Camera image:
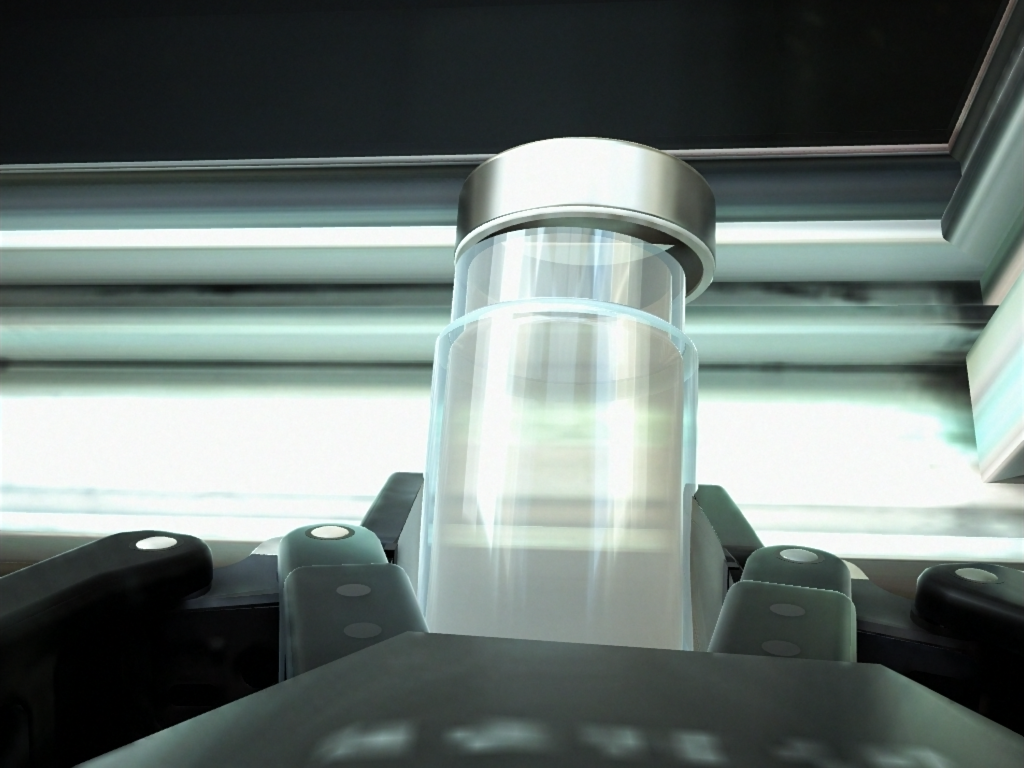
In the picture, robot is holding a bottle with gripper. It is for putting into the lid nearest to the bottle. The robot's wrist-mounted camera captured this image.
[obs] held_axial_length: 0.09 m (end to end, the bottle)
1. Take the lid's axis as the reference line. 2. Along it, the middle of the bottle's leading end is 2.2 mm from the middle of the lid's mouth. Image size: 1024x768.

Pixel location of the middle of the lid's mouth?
(583, 272)
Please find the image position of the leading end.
(569, 279)
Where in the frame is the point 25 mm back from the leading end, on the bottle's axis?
(563, 421)
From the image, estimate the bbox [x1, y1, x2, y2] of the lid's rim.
[466, 216, 703, 319]
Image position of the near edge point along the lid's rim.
(586, 215)
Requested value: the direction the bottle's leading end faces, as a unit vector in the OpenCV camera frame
[0.06, -0.94, 0.33]
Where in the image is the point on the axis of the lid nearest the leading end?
(582, 284)
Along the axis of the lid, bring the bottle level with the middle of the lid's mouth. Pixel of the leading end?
(569, 267)
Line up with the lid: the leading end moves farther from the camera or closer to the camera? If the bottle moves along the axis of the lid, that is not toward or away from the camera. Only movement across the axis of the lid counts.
Farther
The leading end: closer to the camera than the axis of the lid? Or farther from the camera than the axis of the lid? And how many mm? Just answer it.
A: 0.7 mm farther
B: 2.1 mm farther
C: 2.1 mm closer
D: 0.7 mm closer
C
